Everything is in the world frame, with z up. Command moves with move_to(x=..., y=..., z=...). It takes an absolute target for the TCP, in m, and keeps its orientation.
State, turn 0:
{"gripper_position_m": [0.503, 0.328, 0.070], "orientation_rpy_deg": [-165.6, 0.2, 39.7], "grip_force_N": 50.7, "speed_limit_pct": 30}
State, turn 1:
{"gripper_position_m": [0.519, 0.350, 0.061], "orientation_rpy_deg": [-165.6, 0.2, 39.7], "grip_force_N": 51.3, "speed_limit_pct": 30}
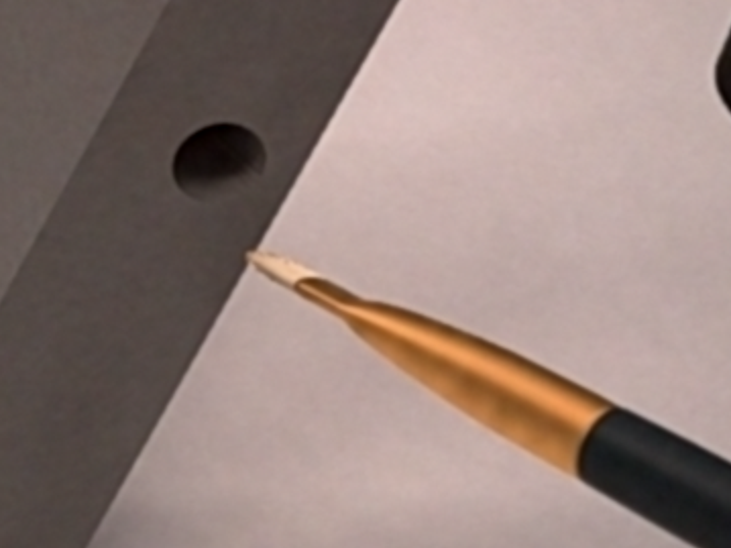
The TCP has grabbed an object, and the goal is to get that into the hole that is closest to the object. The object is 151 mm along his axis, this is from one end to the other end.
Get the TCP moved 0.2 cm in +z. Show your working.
Now at [0.519, 0.350, 0.061]
Move by [0.000, 0.000, 0.002]
x: 0.519 + 0.000 = 0.519
y: 0.350 + 0.000 = 0.350
z: 0.061 + 0.002 = 0.063
Answer: move_to(x=0.519, y=0.350, z=0.063)
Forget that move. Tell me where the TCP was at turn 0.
[0.503, 0.328, 0.070]
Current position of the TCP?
[0.519, 0.350, 0.061]
